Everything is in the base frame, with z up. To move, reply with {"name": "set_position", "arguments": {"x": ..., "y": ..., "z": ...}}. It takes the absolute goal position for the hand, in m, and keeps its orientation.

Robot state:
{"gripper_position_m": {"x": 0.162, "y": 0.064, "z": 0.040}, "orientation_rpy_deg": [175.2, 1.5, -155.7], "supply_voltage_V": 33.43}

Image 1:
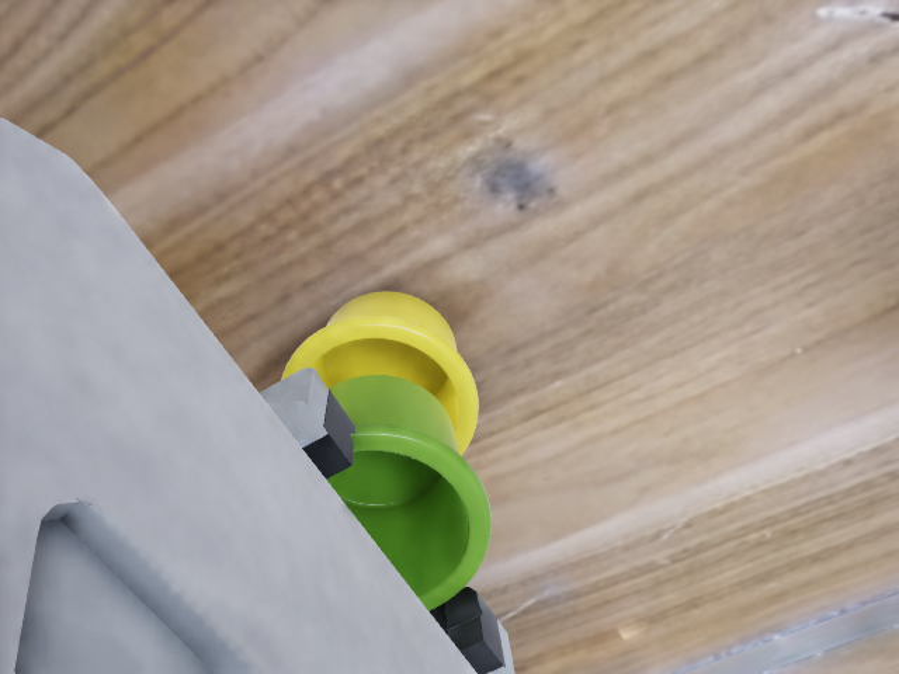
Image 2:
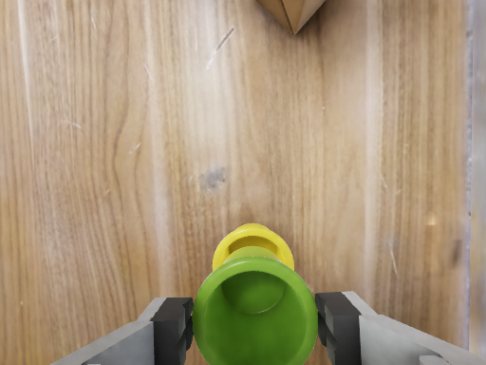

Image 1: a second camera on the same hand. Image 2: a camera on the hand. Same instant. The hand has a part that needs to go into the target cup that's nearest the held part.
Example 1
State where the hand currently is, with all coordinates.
{"x": 0.162, "y": 0.064, "z": 0.040}
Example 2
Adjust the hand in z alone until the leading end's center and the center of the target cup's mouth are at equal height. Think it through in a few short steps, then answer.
Now at {"x": 0.162, "y": 0.064, "z": 0.040}
Move by {"x": 0.000, "y": 0.000, "z": -0.017}
x: 0.162 + 0.000 = 0.162
y: 0.064 + 0.000 = 0.064
z: 0.040 - 0.017 = 0.023
Answer: {"name": "set_position", "arguments": {"x": 0.162, "y": 0.064, "z": 0.023}}
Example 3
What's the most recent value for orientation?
[175.2, 1.5, -155.7]
